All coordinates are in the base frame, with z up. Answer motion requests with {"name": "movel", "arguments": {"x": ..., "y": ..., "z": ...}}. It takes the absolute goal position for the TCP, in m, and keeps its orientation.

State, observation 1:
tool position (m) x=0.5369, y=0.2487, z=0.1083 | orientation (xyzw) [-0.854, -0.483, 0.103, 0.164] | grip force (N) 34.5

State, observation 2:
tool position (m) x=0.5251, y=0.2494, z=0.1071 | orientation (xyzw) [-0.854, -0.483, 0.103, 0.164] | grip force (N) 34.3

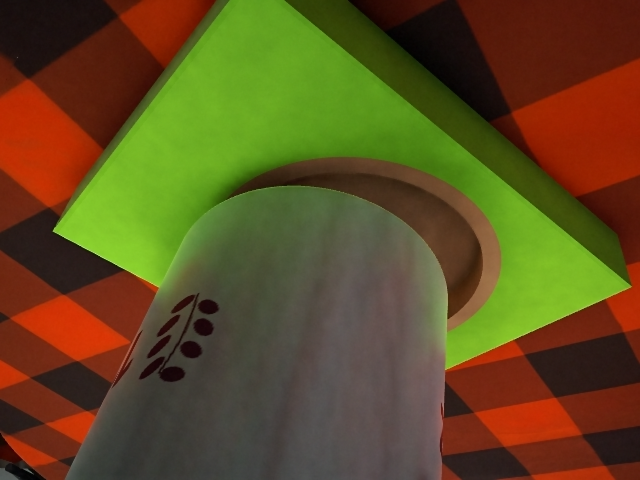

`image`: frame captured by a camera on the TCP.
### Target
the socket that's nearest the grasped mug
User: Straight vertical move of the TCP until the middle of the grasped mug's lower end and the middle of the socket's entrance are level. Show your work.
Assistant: Now at x=0.5251, y=0.2494, z=0.1071
Move by x=0.0000, y=0.0000, z=-0.0147
x: 0.5251 + 0.0000 = 0.5251
y: 0.2494 + 0.0000 = 0.2494
z: 0.1071 - 0.0147 = 0.0924
Answer: {"name": "movel", "arguments": {"x": 0.5251, "y": 0.2494, "z": 0.0924}}
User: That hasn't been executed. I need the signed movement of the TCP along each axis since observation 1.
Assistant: x=-0.0118, y=0.0007, z=-0.0012
